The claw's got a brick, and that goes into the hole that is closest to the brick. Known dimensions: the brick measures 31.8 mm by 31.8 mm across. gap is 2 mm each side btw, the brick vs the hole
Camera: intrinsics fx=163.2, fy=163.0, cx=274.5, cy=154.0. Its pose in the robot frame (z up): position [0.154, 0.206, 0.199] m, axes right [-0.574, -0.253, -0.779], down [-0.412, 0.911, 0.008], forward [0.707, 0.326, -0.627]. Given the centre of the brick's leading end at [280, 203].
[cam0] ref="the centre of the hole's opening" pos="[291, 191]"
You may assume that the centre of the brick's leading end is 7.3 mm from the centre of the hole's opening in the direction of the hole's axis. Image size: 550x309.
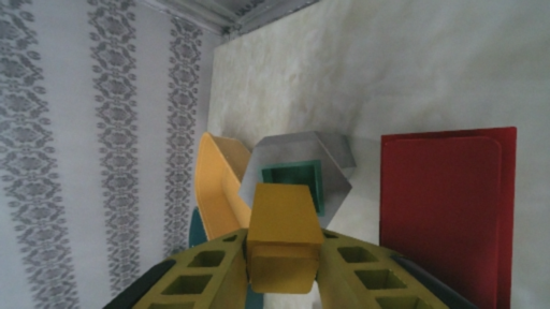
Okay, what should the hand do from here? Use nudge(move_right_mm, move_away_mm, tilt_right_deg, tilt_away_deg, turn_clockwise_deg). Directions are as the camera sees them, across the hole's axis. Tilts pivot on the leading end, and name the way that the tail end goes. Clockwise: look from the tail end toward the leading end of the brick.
nudge(5.7, -6.1, -10, -8, -13)

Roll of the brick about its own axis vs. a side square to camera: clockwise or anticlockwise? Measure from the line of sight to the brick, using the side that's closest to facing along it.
Clockwise

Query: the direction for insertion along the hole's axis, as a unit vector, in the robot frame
[0.70, 0.00, -0.71]

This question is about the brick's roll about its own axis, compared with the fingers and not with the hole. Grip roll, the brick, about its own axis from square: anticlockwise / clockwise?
Clockwise

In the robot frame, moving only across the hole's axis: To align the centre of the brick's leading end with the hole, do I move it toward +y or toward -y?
-y
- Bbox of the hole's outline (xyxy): [261, 164, 320, 214]
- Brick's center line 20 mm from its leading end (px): [281, 229]
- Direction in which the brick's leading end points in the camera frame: [0.00, -0.45, 0.89]
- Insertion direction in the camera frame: [0.15, -0.30, 0.94]
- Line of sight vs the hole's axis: 30°
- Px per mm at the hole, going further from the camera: 1.3
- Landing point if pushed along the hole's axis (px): [281, 197]
